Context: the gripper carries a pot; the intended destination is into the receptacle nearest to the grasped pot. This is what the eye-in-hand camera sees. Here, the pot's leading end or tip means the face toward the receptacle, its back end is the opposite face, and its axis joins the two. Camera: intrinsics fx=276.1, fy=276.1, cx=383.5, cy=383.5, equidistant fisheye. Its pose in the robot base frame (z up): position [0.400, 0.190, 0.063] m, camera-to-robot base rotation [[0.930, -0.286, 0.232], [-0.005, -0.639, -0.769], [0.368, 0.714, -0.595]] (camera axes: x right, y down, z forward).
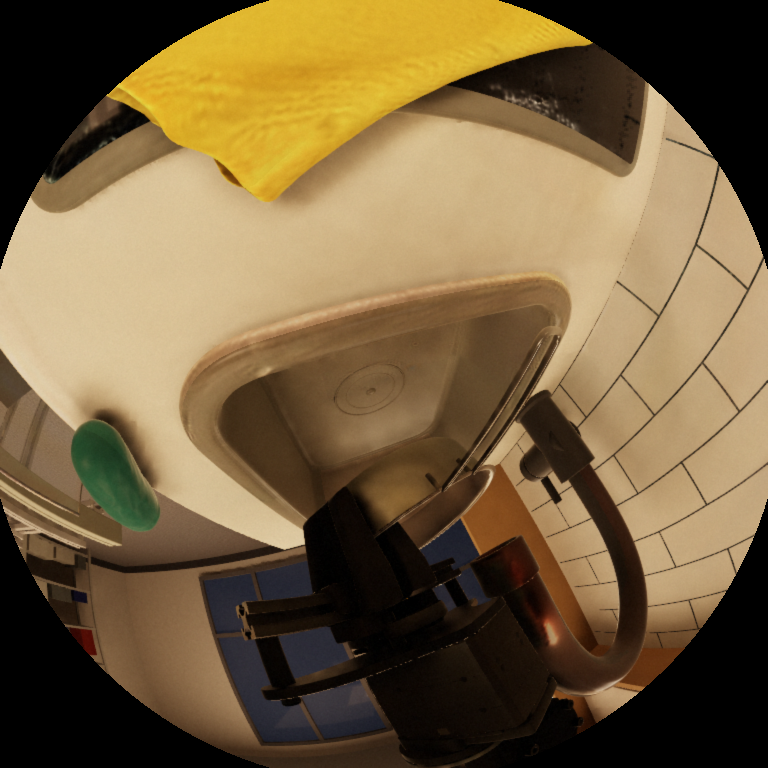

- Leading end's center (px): (391, 491)
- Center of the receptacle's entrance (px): (408, 467)
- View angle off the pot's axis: 69.0 degrees
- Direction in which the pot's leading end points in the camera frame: [-0.52, -0.57, 0.64]
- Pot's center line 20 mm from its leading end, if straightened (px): (406, 523)
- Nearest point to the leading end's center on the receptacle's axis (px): (418, 488)
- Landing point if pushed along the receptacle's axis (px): (381, 467)
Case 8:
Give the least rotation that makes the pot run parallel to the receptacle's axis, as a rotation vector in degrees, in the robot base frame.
[7, -10, 0]
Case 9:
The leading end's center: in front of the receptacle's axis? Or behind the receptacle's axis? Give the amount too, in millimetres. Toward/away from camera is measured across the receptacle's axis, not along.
20 mm in front
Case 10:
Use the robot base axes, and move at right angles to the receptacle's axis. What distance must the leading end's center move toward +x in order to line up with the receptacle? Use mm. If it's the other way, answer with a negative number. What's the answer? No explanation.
18
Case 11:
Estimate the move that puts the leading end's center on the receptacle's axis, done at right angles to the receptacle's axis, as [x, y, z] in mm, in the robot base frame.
[18.3, -16.5, 0.0]
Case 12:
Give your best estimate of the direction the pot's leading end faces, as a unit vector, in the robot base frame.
[-0.18, -0.12, -0.98]
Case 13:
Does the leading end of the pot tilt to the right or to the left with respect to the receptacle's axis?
Left
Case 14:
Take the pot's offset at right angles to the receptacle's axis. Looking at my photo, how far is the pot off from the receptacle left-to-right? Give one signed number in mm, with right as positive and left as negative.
-15 mm
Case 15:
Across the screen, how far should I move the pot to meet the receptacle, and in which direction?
15 mm to the right
